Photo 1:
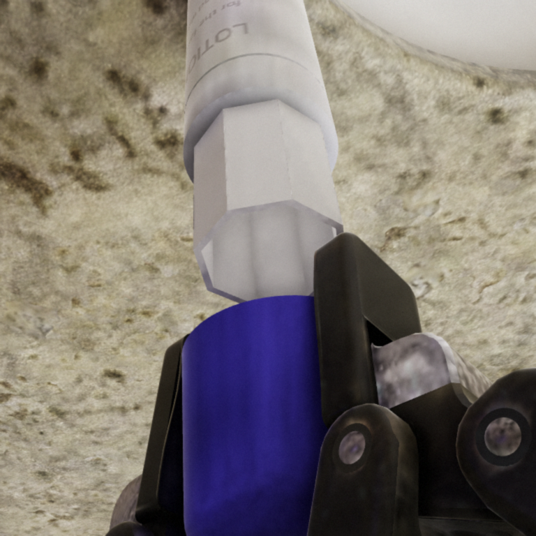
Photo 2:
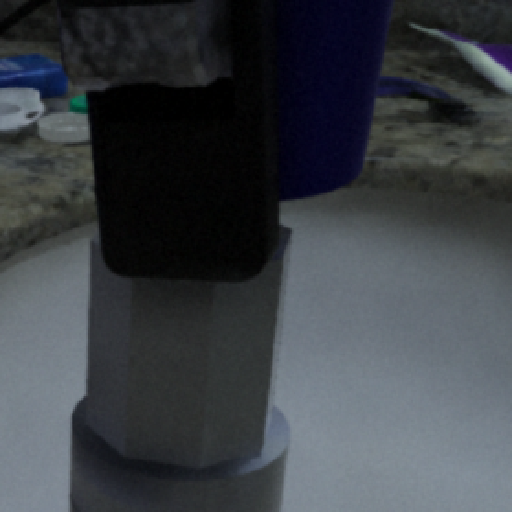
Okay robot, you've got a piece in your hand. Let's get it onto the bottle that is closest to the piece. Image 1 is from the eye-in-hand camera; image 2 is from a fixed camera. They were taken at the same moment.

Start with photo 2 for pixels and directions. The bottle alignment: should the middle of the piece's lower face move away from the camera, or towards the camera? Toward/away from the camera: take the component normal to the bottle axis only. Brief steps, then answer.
Photo 2: leading end at [228, 149], bottle at [192, 234]
Photo 1: leading end at [279, 353], bottle at [272, 259]
Let g be the gap along the axis, d the offset away from photo 2's camera, and s the offset to the right in photo 2
s ≈ 4.3 mm
In photo 2 it looks 11.8 mm out along the axis: 0.94 g + 0.35 d = 11.8
In photo 1 it looks 17.4 mm out along the axis: 0.71 g - 0.59 d + 0.38 s = 17.4
Solving: g = 15.5 mm, d = -8.0 mm
Answer: away

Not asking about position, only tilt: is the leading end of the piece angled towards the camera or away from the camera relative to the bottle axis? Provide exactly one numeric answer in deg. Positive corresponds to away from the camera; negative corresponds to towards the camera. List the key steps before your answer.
If it were straight, the piece would be seen about 73° from end-on
It's seen about 69° from end-on
Its rear end leans 73 - 69 = 4° towards the camera, so its leading end points away from the camera
Answer: 4

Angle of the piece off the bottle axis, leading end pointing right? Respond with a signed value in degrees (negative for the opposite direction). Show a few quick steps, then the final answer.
Leading end at [228, 149]
10 mm back along its center line: [237, 79]
If it were straight, that would be at [233, 78]
The difference has a component of 3.7 px right
At about 7.61 px/mm, that's 3.7 / 7.61 = 0.5 mm
Its rear end leans asin(0.5 / 10) = 3° that way, so its leading end points left
Answer: -3
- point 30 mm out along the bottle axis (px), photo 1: [287, 392]
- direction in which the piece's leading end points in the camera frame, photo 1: [-0.08, -0.77, 0.63]
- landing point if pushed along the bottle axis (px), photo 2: [220, 254]
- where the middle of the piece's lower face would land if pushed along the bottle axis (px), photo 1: [272, 290]
